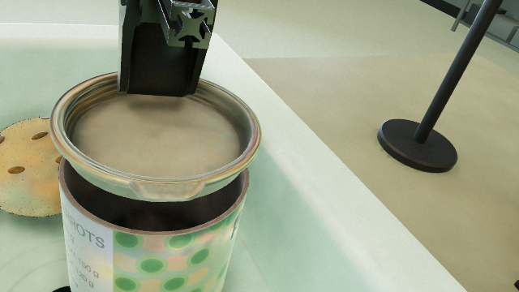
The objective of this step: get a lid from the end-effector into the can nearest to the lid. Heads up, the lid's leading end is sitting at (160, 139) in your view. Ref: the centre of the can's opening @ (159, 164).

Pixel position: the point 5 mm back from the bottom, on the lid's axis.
(161, 127)
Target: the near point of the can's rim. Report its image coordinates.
(153, 231)
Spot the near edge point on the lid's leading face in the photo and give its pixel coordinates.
(155, 202)
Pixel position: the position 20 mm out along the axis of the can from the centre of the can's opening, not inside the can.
(164, 116)
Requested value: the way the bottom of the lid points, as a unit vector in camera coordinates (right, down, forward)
[-0.20, 0.79, 0.57]
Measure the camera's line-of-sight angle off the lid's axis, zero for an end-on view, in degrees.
54 degrees
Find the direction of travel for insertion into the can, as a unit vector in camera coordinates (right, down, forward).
[-0.21, 0.79, 0.57]
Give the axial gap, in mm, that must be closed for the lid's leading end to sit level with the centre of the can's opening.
9.8 mm
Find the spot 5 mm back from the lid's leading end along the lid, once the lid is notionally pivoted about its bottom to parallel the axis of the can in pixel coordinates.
(162, 127)
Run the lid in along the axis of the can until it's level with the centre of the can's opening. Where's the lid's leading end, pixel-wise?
(158, 162)
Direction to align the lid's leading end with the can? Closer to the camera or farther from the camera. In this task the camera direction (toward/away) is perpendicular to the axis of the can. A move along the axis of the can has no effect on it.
closer
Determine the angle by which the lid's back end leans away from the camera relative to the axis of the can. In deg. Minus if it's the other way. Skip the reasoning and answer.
0
